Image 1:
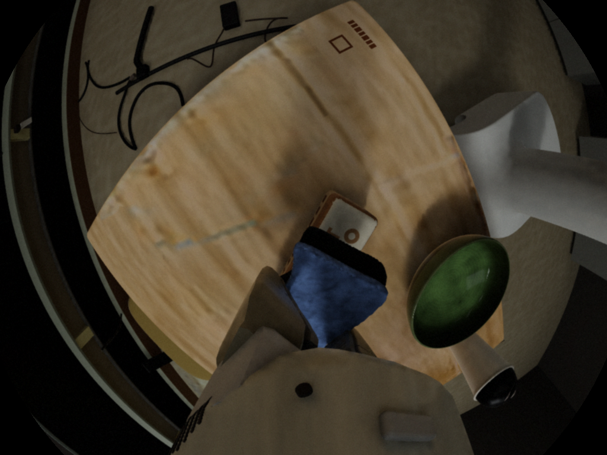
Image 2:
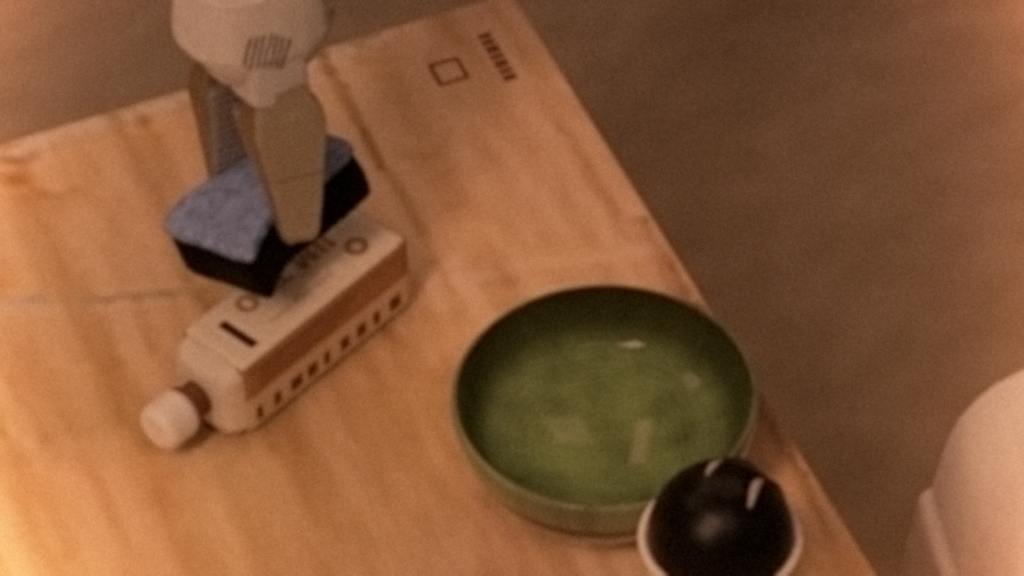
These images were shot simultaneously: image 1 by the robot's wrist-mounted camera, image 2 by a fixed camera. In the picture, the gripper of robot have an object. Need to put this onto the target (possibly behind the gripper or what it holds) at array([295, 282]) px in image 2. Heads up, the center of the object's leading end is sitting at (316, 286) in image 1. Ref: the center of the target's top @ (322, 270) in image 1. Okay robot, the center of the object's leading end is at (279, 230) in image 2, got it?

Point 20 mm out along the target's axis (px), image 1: (323, 279)
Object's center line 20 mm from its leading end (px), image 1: (310, 299)
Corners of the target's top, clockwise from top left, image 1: (337, 199), (378, 222), (309, 325), (271, 310)
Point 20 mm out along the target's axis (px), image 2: (293, 260)
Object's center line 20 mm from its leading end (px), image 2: (268, 208)
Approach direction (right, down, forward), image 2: [0.03, 0.69, 0.72]
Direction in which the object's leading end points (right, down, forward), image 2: [0.31, 0.67, 0.68]
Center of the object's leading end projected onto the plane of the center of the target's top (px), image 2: (283, 275)
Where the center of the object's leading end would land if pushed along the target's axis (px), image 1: (313, 266)
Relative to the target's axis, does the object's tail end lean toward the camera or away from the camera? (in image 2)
Away
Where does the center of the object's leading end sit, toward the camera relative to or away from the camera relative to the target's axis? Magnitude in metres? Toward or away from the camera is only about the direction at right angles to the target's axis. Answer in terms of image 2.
0.008 m away
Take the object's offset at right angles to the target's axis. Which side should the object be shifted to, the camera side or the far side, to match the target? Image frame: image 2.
The camera side, 8 mm.
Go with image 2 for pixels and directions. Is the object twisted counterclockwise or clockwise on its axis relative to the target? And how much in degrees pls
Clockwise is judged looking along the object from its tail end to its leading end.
1 deg counterclockwise
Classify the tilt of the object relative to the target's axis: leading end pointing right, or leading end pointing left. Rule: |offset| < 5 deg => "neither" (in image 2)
Right
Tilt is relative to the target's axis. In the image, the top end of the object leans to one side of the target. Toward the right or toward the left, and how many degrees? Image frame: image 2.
Toward the left, 16°
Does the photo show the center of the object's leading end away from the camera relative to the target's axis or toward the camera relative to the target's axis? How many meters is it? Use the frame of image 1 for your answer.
0.006 m toward
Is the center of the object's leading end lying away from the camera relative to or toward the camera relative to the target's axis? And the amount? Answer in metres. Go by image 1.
0.006 m toward
